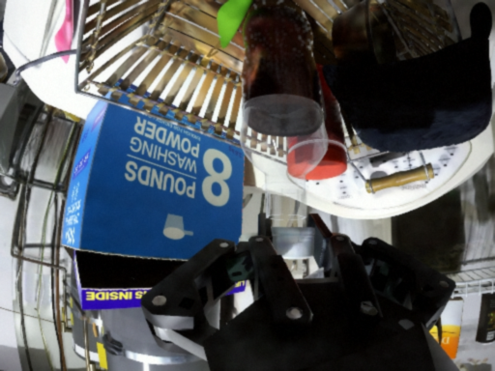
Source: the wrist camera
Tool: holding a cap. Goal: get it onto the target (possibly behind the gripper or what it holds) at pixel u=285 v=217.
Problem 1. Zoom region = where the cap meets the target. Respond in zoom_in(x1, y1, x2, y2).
zoom_in(240, 170, 340, 270)
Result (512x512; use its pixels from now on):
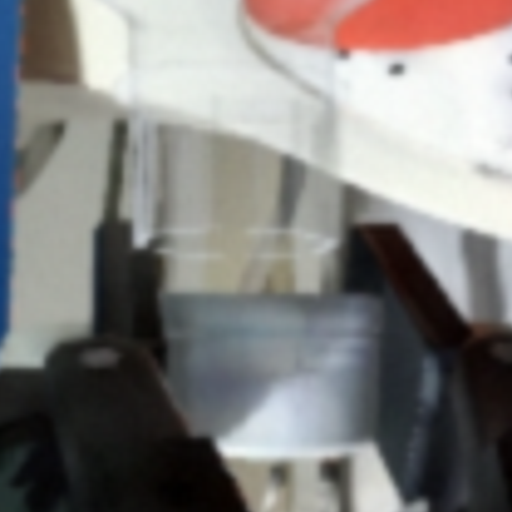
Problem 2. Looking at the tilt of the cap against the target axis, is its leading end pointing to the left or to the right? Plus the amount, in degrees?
0°
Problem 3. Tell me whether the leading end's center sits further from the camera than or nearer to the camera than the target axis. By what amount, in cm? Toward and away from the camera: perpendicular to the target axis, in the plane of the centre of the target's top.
Hard to tell from this view: probably between 0.10 cm nearer and 1.70 cm further. A closer look or another angle would help.
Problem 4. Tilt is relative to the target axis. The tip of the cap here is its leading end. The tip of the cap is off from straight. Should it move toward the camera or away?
away
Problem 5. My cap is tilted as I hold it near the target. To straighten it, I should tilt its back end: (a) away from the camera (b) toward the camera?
b
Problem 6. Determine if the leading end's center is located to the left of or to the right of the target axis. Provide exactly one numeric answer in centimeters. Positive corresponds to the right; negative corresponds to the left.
0.38
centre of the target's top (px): (234, 244)
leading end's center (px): (262, 296)
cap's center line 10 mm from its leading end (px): (260, 373)
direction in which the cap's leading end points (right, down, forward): [0.04, -0.98, 0.20]
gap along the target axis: 0.56 cm
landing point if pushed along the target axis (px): (263, 253)
